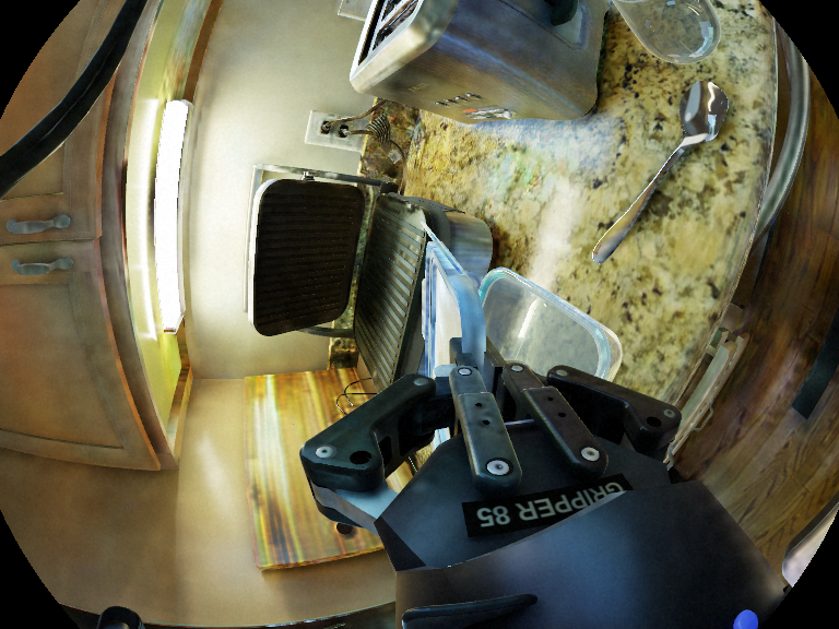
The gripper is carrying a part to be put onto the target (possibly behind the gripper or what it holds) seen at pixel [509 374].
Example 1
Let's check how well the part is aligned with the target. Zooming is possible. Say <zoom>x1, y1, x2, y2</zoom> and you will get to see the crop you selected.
<zoom>300, 210, 680, 590</zoom>
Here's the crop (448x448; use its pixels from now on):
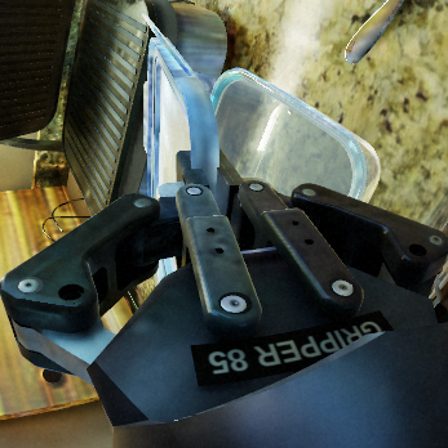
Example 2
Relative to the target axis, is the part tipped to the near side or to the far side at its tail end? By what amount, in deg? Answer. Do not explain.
far side, 23°
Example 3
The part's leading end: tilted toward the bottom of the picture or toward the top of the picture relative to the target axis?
down
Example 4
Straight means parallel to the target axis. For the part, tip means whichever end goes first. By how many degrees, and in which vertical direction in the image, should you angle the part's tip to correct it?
2° up
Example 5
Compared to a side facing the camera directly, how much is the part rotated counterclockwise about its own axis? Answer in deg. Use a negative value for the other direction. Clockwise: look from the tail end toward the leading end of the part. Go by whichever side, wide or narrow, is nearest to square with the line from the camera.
-33
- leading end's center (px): [177, 181]
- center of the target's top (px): [247, 194]
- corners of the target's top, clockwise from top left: [220, 57], [380, 154], [266, 338], [170, 213]
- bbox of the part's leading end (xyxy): [158, 30, 226, 361]
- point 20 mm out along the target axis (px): [227, 196]
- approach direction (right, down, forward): [0.89, 0.02, 0.46]
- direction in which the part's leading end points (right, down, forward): [1.00, -0.03, 0.07]
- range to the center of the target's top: 29.2 cm
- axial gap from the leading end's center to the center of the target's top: 63.6 mm
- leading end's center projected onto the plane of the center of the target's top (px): [246, 175]
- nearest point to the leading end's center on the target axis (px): [177, 202]
